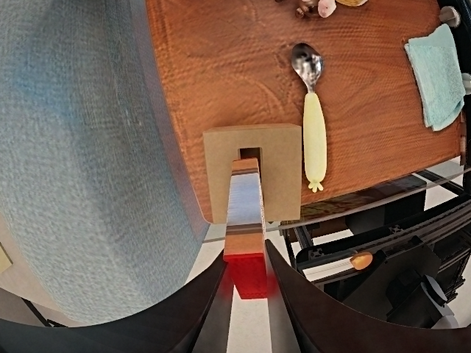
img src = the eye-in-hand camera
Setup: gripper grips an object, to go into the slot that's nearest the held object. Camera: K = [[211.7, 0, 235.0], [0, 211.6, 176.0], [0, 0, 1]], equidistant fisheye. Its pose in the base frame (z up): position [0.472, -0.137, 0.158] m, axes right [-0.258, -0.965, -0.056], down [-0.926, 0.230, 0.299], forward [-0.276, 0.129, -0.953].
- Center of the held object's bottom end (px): [249, 186]
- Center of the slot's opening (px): [251, 179]
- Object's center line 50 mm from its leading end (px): [250, 242]
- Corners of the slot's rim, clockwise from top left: [237, 148], [262, 147], [264, 208], [241, 209]
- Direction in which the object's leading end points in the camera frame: [0.04, -0.59, 0.81]
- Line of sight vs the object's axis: 39°
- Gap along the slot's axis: 9.9 mm
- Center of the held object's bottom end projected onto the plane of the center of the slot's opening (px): [249, 181]
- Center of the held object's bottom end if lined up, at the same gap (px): [251, 183]

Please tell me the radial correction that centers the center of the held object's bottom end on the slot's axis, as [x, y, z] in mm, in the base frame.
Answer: [1.3, -2.0, 0.0]

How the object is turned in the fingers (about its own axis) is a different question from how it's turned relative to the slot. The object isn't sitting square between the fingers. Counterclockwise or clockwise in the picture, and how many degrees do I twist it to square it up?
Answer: Clockwise, 7°

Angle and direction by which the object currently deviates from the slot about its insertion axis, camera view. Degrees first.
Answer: 5° counterclockwise

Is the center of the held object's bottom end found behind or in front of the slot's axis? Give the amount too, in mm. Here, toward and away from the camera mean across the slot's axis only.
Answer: Behind, 1.6 mm

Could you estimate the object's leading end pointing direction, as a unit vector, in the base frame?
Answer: [0.31, -0.07, -0.95]

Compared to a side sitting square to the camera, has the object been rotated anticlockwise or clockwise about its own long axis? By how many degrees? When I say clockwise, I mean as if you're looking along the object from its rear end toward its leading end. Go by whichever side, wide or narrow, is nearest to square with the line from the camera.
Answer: Anticlockwise, 7°

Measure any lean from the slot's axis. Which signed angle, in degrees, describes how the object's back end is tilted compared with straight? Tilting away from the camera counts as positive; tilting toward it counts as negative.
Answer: +19°

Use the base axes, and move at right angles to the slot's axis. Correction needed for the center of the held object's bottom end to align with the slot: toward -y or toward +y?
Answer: -y
